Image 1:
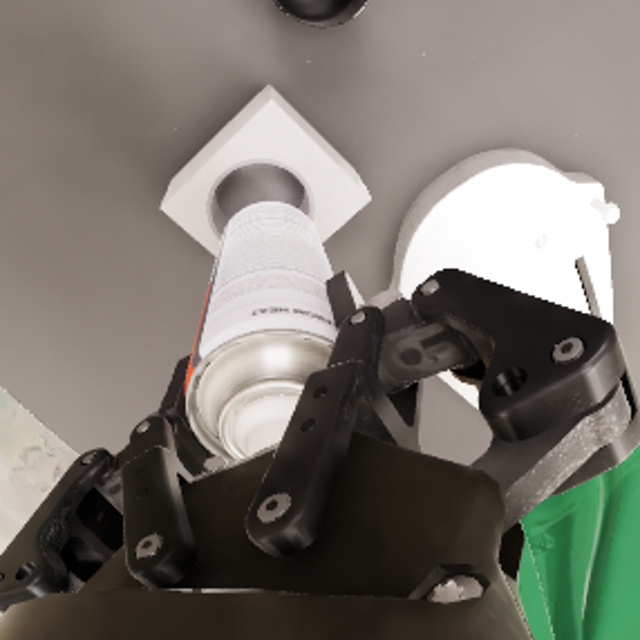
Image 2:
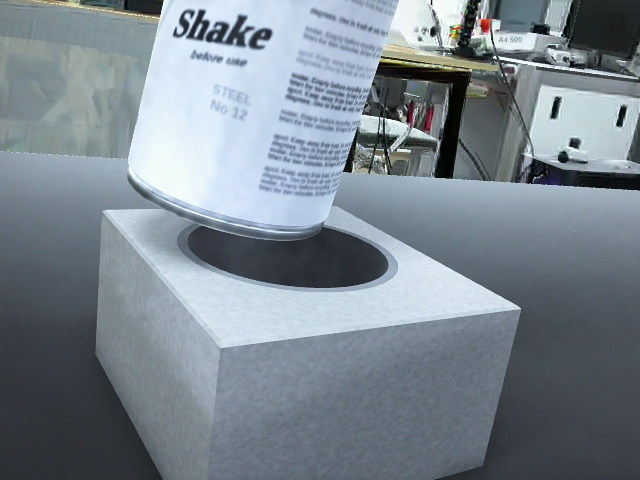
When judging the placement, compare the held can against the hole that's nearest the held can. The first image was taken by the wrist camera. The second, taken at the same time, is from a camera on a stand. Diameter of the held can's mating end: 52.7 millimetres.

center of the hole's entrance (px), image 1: (260, 209)
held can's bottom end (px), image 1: (270, 247)
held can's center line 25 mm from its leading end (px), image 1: (271, 263)
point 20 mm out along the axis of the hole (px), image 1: (261, 225)
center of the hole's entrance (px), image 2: (289, 248)
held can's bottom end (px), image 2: (227, 199)
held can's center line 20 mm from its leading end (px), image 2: (247, 125)
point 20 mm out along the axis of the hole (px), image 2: (298, 175)
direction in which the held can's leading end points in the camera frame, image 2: [-0.30, 0.90, 0.31]
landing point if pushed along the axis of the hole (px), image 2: (222, 240)
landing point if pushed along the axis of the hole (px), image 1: (269, 237)

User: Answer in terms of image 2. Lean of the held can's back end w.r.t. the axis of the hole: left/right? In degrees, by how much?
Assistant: 9° right

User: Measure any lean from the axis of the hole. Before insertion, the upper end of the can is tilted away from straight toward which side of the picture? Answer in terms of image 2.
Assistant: Right

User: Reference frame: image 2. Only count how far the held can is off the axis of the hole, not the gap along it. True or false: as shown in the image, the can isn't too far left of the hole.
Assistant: False

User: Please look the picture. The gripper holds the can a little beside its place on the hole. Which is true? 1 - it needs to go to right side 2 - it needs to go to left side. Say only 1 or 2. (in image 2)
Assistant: 1

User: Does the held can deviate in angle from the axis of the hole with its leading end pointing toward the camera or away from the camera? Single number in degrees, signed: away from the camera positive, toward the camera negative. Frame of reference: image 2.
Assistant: 2

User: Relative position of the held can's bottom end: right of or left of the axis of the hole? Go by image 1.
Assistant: right
